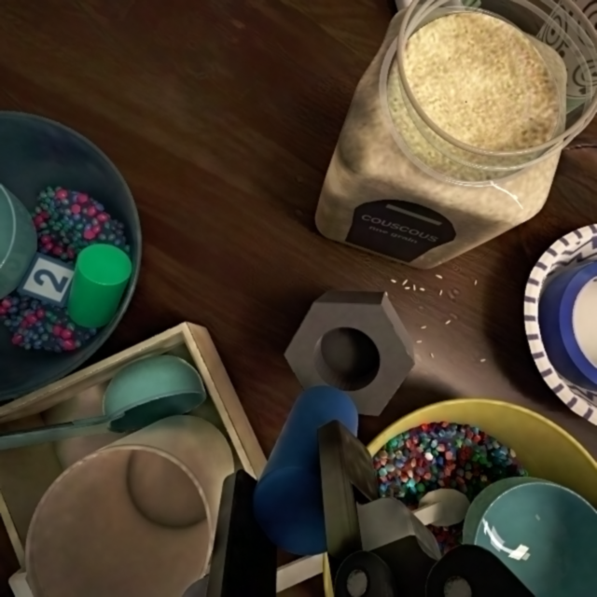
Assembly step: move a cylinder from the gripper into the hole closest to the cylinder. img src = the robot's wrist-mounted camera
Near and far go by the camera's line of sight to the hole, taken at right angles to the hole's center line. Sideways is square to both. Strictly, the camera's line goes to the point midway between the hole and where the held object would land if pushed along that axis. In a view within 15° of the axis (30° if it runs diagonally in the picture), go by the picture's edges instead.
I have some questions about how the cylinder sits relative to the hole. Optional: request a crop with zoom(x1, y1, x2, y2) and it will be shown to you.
zoom(150, 267, 480, 597)
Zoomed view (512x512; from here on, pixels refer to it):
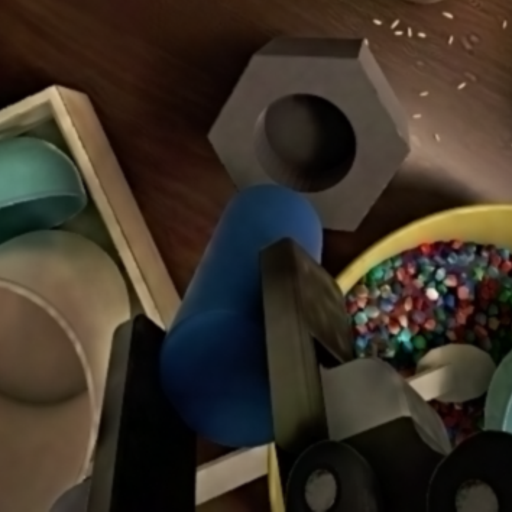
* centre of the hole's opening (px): (303, 143)
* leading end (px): (271, 230)
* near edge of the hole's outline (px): (323, 97)
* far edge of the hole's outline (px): (284, 187)
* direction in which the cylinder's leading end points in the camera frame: [0.20, -0.18, 0.96]
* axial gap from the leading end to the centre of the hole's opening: 29.8 mm
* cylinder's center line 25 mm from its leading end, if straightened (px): (251, 277)
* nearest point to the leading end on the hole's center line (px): (288, 177)
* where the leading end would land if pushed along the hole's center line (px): (288, 189)
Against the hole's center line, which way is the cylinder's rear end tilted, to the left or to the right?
right
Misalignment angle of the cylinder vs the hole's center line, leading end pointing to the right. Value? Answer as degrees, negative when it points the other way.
-3.6
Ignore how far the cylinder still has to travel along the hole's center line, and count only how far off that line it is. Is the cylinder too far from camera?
Yes
